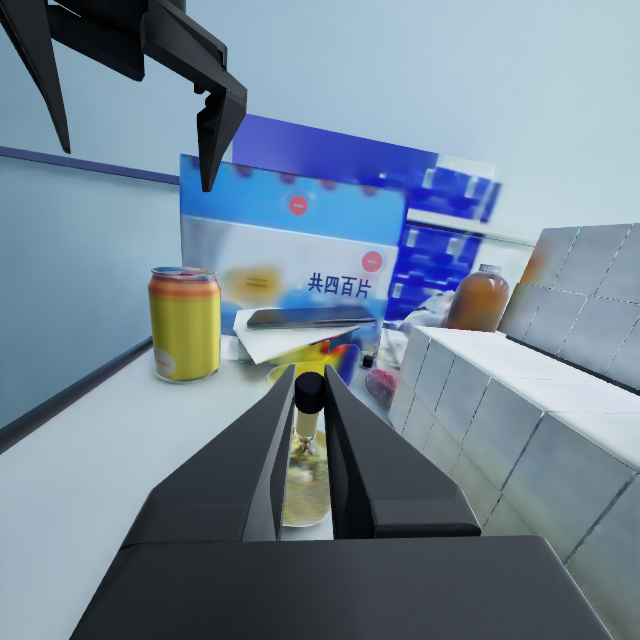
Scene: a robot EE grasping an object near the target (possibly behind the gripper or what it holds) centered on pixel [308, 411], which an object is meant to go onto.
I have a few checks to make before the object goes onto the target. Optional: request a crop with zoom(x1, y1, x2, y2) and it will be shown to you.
zoom(270, 380, 370, 480)
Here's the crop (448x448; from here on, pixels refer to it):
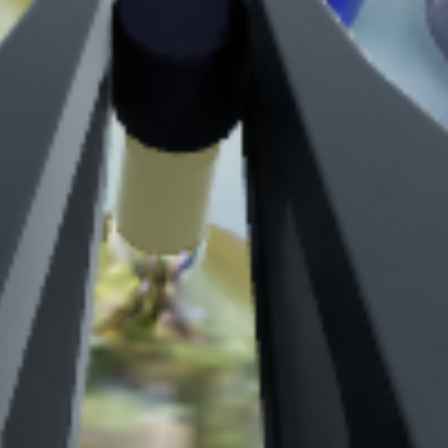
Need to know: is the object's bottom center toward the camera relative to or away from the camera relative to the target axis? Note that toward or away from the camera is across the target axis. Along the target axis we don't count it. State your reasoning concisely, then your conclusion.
Bottom at (180, 97), target at (172, 138)
Gap along the axis ≈ 9.7 mm
Pushed straight on, it lands at (169, 169)
Its miss has a component of 30.4 px toward the camera
Scale that way ≈ 6.03 px/mm
Offset = 30.4 / 6.03 = 5.0 mm
So: Toward
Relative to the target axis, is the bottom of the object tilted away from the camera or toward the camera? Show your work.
If it were straight, the object would be seen about 53° from end-on
It's seen about 39° from end-on
Its tail end leans 53 - 39 = 14° toward the camera, so its bottom points away from the camera
So: Away
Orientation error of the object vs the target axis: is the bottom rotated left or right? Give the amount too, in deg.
Right, 5 deg
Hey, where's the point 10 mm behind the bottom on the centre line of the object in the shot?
(181, 33)
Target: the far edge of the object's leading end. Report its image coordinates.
(186, 44)
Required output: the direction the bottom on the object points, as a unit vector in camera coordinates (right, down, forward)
[-0.04, 0.86, 0.51]
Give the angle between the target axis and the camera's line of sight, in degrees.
51 deg
